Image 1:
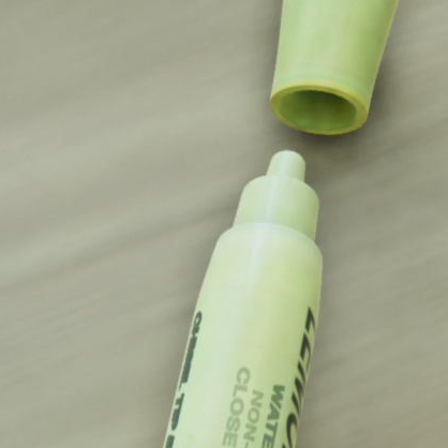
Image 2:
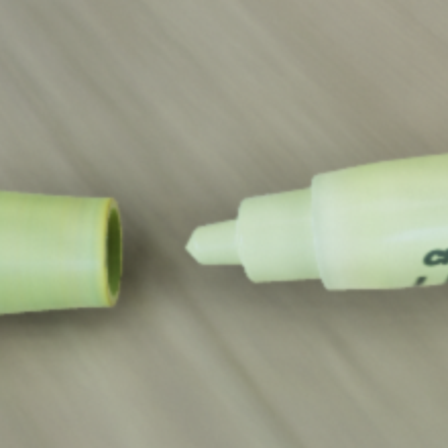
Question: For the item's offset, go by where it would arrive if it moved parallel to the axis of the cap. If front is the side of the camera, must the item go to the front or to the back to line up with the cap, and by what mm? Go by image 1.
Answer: To the back, 6.6 mm.
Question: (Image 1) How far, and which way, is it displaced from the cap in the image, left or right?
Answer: 3.0 mm left
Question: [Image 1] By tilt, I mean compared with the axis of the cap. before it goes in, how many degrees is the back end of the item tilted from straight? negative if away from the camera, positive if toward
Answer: +13.2°
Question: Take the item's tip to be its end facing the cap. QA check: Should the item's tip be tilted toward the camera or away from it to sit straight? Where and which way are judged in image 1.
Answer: The tip should be tilted 13.2° toward the camera.
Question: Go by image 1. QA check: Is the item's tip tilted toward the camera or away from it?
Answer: The tip is tilted 13.2° away from the camera.
